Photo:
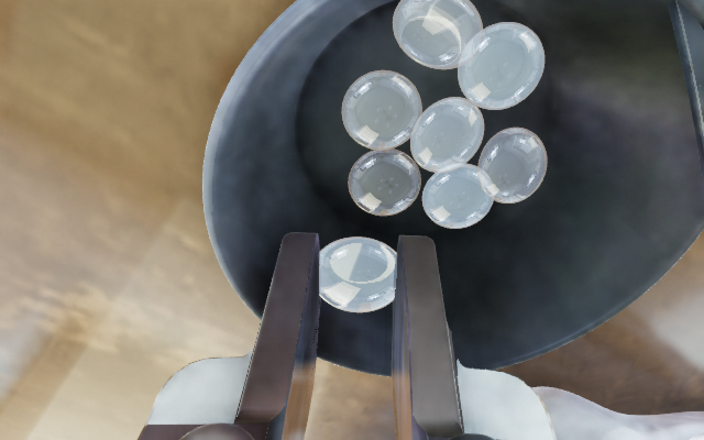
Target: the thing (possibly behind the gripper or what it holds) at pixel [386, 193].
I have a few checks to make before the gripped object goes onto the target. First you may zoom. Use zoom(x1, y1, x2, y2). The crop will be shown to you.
zoom(230, 110, 450, 330)
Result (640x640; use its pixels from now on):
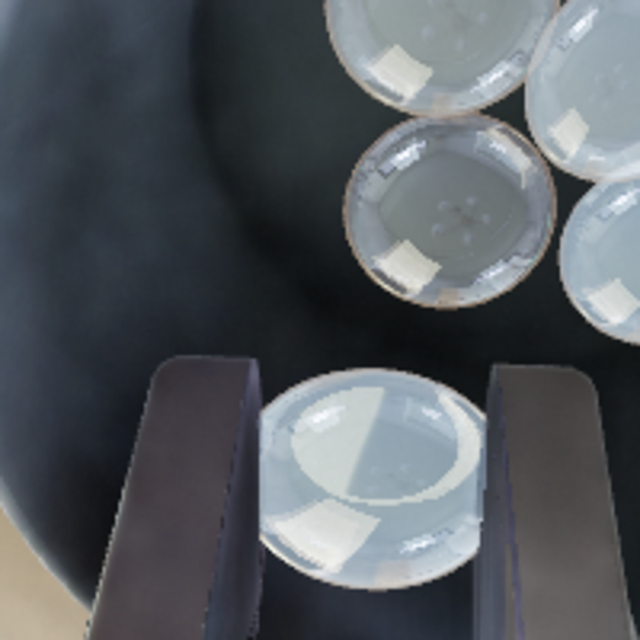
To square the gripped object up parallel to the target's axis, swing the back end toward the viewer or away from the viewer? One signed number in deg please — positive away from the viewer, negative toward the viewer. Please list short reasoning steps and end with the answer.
If it were straight, the gripped object would be seen about 39° from end-on
It's seen about 47° from end-on
Its back end leans 47 - 39 = 8° away from the viewer, so its leading end points toward the viewer
So: -8
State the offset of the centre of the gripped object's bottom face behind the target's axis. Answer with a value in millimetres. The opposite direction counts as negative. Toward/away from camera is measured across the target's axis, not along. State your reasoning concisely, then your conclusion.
Leading end at (374, 445), target at (454, 243)
Gap along the axis ≈ 24.1 mm
Pushed straight on, it lands at (368, 273)
Its miss has a component of 22.0 px away from the viewer
Scale that way ≈ 9.87 px/mm
Offset = 22.0 / 9.87 = 2.2 mm
So: 2.2
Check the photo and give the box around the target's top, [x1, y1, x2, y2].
[389, 185, 520, 298]
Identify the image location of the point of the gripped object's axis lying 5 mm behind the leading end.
(372, 498)
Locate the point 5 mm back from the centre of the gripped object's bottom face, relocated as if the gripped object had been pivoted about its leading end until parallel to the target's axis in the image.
(376, 491)
